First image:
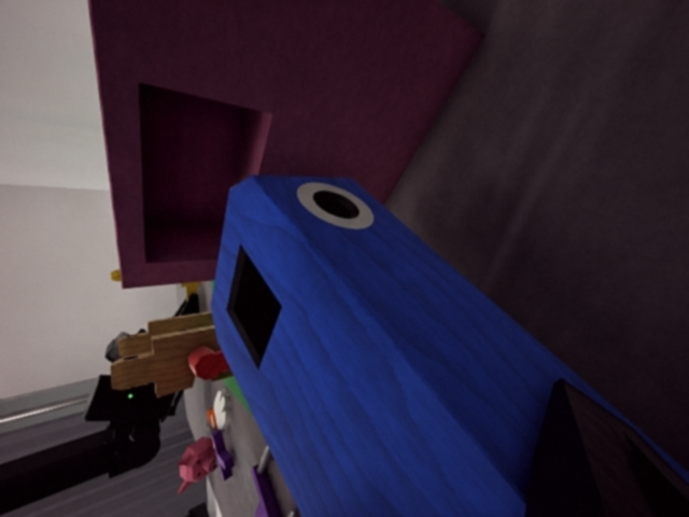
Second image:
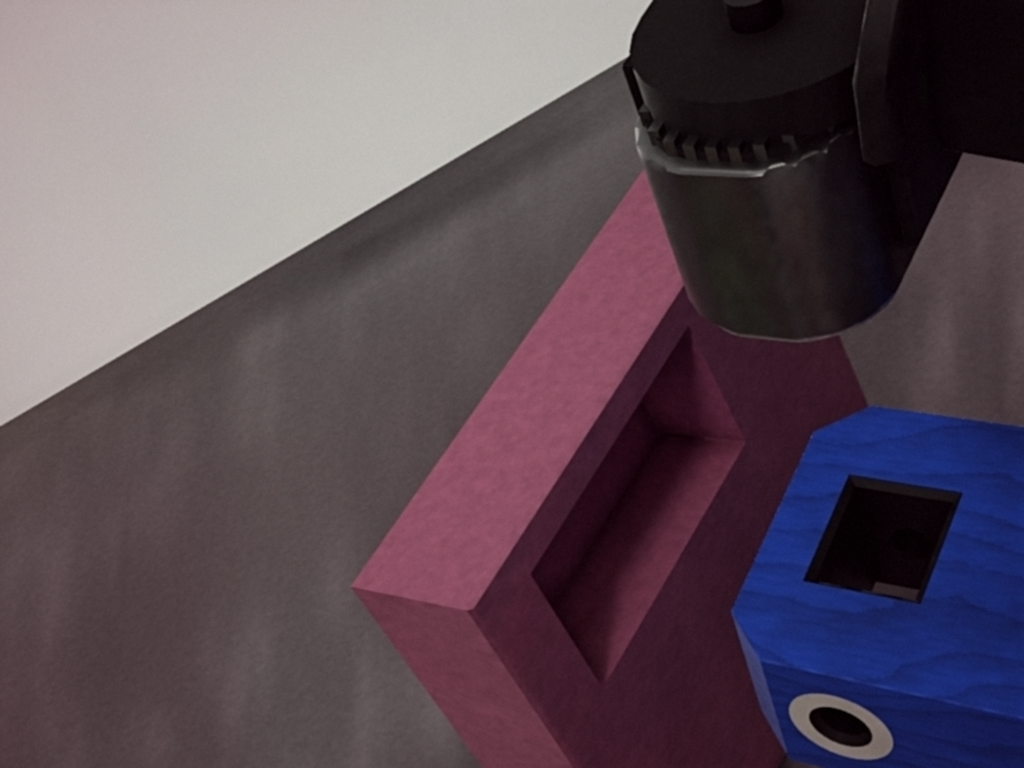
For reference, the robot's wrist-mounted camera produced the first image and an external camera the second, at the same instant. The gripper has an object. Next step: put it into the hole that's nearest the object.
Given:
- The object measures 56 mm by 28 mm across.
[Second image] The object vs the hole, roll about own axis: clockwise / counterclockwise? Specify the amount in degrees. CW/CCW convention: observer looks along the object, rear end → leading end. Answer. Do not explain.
Clockwise, 1 degree
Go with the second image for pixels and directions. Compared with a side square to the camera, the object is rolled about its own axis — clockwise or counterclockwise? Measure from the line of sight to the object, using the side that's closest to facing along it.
Clockwise
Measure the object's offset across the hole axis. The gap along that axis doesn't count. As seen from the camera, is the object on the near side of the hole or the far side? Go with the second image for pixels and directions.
far
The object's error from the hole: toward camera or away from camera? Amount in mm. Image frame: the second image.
Away from camera, 10.8 mm.
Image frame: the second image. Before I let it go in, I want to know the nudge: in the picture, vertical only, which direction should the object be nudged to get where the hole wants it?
Up
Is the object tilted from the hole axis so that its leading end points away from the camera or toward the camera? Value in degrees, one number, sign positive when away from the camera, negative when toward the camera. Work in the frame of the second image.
-10
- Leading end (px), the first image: (266, 248)
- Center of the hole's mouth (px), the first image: (202, 196)
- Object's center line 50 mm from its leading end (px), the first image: (374, 397)
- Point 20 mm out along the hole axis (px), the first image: (215, 241)
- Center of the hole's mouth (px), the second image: (646, 503)
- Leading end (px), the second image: (787, 569)
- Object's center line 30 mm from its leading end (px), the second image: (959, 602)
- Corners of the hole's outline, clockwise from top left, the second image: (688, 325), (745, 442), (602, 688), (530, 574)
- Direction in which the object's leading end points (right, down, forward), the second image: [-0.86, -0.13, 0.49]
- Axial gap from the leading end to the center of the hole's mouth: 23.6 mm
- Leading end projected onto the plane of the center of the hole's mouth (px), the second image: (673, 551)
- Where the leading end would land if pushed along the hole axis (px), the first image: (246, 198)
